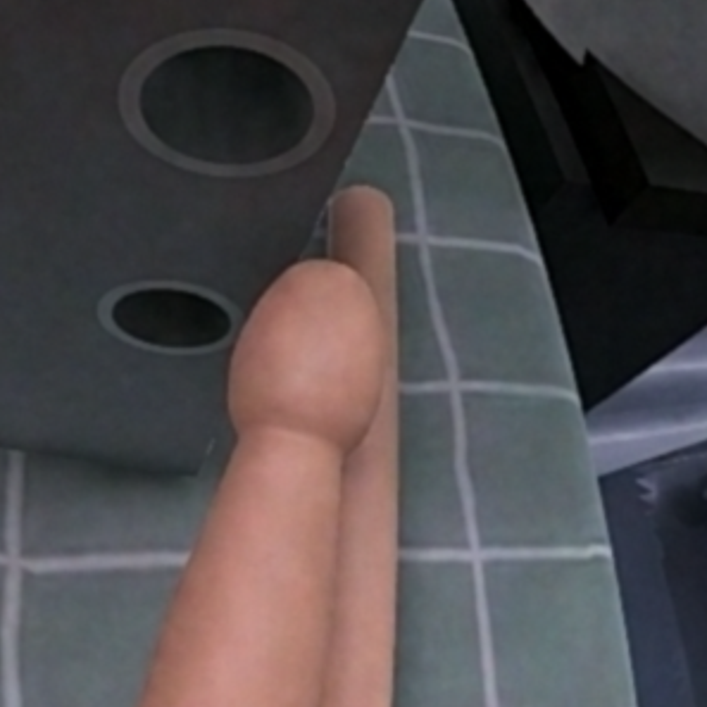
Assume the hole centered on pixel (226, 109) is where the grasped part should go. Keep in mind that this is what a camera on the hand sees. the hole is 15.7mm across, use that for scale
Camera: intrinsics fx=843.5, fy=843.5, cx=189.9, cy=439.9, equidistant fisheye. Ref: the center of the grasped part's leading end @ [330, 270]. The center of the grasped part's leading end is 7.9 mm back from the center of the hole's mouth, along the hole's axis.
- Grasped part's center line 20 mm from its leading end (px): [287, 462]
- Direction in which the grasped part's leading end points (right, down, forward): [0.25, -0.93, 0.28]
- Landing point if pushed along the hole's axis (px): [331, 206]
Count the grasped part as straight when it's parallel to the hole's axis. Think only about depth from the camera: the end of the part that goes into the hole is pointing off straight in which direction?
Toward the camera
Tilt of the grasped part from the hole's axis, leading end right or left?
Right
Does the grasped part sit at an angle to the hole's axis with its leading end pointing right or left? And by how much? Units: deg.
9° right
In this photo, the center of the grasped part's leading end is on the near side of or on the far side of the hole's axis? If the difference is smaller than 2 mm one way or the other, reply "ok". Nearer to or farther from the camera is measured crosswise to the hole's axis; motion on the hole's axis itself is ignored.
Far side
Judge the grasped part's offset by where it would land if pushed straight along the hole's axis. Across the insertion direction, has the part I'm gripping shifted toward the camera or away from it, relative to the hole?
It has shifted away from the camera.
